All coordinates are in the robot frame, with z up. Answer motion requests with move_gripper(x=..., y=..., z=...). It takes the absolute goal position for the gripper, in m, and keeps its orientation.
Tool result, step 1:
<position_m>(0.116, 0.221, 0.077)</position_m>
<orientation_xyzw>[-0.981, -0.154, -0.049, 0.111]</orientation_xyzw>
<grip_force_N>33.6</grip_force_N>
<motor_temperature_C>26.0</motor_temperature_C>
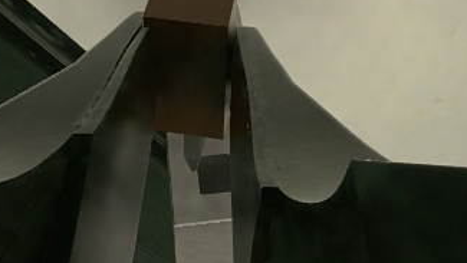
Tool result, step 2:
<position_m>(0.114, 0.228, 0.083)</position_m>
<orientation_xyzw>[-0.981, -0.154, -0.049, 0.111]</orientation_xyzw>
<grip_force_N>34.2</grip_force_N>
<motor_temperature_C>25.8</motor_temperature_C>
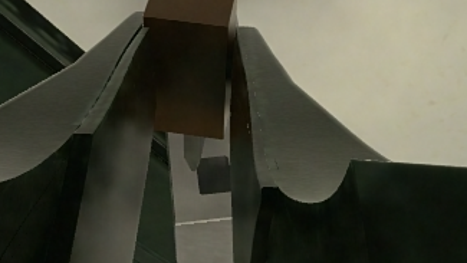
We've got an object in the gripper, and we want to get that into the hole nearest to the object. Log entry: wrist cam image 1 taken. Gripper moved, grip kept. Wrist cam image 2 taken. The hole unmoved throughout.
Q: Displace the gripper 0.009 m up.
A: move_gripper(x=0.114, y=0.228, z=0.092)
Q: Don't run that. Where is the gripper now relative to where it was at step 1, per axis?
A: (-0.002, 0.007, 0.006)
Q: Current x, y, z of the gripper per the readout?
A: (0.114, 0.228, 0.083)
